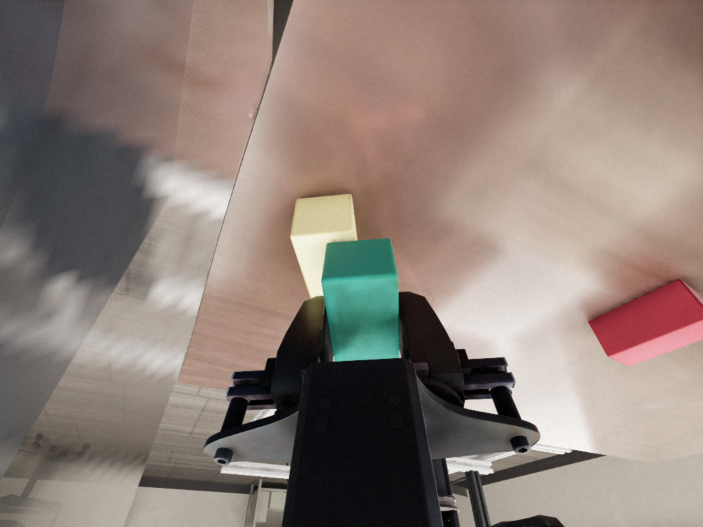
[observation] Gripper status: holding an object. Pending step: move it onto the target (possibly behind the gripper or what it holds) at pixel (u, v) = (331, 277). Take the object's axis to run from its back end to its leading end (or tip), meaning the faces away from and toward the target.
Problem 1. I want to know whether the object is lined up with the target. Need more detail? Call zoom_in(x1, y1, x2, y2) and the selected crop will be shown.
zoom_in(290, 200, 500, 410)
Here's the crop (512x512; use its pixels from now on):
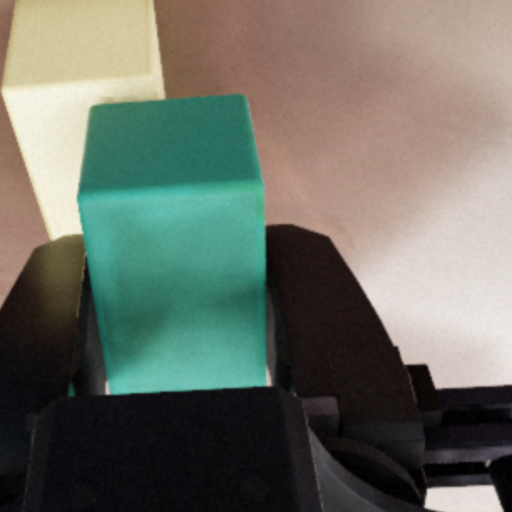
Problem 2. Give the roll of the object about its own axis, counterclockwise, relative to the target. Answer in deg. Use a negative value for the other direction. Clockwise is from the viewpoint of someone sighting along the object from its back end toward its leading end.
-1
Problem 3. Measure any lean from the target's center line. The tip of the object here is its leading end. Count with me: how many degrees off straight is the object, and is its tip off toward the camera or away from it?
14 degrees, away from the camera.
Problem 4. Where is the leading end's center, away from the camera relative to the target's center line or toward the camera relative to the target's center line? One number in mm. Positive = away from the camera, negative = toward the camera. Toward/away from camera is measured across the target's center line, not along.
0.7
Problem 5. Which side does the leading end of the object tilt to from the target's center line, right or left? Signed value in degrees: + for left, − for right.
-1
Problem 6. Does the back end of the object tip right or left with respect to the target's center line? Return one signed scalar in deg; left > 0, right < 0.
1
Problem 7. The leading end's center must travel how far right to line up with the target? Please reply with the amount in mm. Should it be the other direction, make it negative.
-15.7
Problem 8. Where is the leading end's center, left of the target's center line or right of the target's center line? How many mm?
Right, 15.7 mm
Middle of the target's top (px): (101, 190)
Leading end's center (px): (178, 227)
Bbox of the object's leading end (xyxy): [87, 90, 252, 337]
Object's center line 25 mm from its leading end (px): (182, 315)
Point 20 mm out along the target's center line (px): (98, 270)
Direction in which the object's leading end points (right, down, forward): [0.00, -0.55, 0.83]
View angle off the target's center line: 50 degrees
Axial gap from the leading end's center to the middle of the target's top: 9.0 mm
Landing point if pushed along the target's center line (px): (176, 192)
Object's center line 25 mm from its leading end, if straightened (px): (182, 336)
